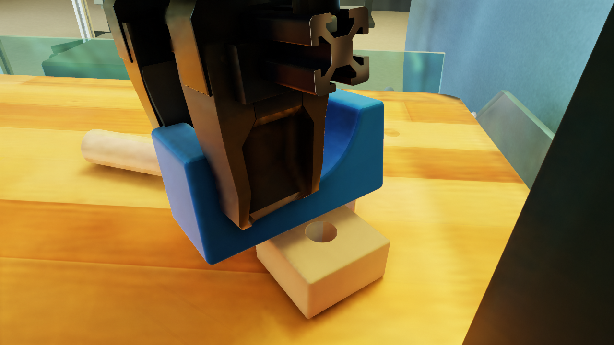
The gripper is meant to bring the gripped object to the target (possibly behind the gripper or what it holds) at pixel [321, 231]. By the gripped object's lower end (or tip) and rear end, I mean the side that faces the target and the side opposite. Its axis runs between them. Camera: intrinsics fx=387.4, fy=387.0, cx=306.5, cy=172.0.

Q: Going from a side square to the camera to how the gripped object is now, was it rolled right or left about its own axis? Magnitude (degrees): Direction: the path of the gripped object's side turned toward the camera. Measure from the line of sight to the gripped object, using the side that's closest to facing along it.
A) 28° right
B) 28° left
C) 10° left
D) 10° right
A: A
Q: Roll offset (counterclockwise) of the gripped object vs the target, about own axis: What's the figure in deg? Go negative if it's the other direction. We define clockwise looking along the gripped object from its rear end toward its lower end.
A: -1
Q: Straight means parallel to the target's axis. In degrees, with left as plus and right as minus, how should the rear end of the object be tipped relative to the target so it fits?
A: -5°
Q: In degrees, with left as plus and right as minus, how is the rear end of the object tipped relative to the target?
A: +5°
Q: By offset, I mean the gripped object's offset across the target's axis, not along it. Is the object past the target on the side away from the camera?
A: Yes
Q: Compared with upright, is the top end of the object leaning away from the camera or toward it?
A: away
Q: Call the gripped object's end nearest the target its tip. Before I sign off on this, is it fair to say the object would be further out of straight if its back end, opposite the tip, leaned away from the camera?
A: Yes
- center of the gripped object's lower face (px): x=282, y=203
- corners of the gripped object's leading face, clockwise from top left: x=172, y=219, x=329, y=159, x=384, y=188, x=209, y=269
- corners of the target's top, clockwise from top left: x=252, y=223, x=329, y=191, x=392, y=239, x=310, y=285
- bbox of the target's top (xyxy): [252, 191, 392, 285]
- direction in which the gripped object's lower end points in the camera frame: [0.07, 0.89, 0.46]
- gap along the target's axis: 3.1 mm
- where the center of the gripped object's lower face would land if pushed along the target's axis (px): x=282, y=211
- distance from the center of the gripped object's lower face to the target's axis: 15.4 mm
